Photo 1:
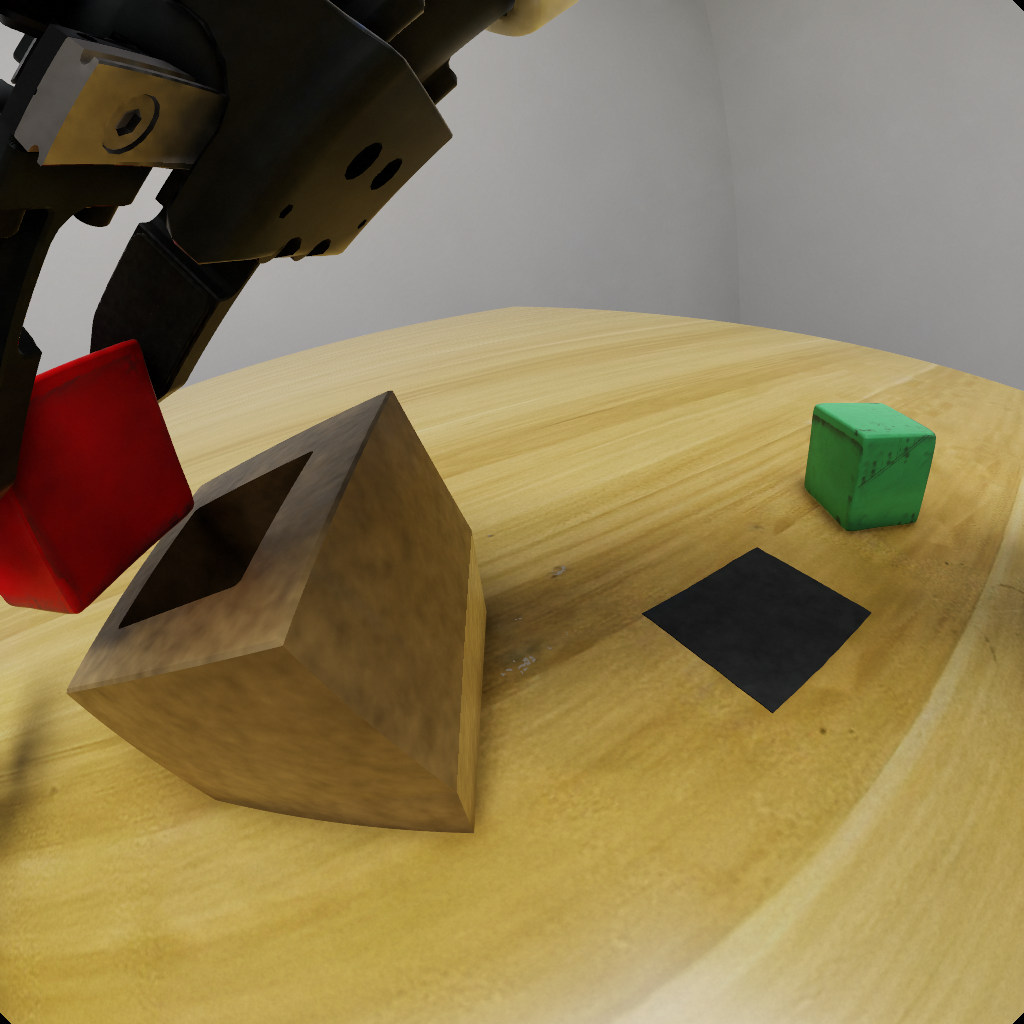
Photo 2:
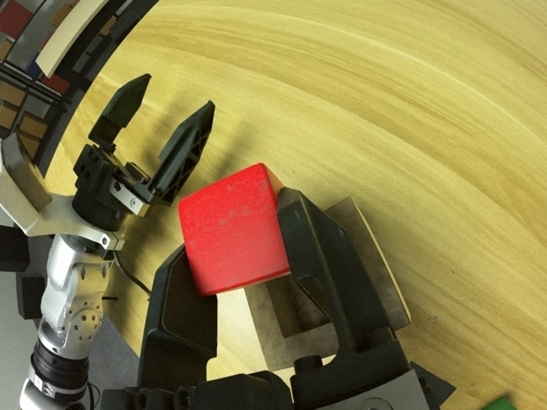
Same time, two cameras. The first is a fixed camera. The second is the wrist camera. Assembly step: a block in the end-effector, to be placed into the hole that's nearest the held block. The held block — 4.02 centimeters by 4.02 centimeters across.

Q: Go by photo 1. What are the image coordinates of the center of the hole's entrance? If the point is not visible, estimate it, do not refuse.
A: (211, 537)
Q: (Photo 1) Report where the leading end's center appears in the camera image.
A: (96, 558)
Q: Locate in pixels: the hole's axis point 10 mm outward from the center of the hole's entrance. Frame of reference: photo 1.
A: (181, 500)
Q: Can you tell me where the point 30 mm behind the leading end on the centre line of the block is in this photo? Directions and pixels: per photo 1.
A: (41, 434)
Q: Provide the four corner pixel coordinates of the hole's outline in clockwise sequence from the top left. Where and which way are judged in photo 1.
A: (196, 509), (314, 449), (238, 584), (116, 630)
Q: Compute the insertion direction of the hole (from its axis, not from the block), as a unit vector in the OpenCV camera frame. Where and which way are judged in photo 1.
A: [0.37, 0.74, 0.56]
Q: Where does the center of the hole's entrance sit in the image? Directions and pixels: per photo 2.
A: (305, 287)
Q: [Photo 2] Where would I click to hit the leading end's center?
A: (264, 239)
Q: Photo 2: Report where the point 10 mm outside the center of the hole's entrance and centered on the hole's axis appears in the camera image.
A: (297, 286)
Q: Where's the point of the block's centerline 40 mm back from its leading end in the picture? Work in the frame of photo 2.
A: (227, 230)
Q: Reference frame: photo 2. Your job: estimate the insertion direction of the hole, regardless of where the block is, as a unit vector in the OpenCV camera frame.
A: [0.50, 0.33, 0.80]
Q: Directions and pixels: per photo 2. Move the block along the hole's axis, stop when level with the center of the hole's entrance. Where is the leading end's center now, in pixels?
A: (275, 244)
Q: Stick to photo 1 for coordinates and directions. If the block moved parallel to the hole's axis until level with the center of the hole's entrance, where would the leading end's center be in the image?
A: (127, 593)
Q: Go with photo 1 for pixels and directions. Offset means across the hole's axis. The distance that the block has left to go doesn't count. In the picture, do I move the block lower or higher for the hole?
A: Move it higher in the picture.
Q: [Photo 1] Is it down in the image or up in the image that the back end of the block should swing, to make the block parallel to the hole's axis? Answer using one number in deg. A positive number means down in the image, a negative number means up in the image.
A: 14
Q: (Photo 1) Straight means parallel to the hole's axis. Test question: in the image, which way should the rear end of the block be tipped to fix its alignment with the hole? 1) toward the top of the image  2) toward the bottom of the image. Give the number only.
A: 2
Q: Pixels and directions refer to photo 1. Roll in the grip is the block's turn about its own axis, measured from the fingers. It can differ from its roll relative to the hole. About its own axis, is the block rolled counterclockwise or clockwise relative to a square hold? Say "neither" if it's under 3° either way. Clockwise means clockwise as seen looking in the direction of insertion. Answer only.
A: Clockwise
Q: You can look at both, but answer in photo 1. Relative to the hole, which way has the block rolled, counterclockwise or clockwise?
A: Clockwise
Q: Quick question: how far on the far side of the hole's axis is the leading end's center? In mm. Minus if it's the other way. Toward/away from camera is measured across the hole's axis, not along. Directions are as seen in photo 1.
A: 18.4
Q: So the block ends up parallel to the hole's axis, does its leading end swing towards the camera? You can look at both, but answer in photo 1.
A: Yes
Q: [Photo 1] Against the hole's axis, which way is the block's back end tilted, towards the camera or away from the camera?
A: Towards
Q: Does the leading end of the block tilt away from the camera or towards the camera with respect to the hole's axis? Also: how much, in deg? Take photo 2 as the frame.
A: Away, 15°
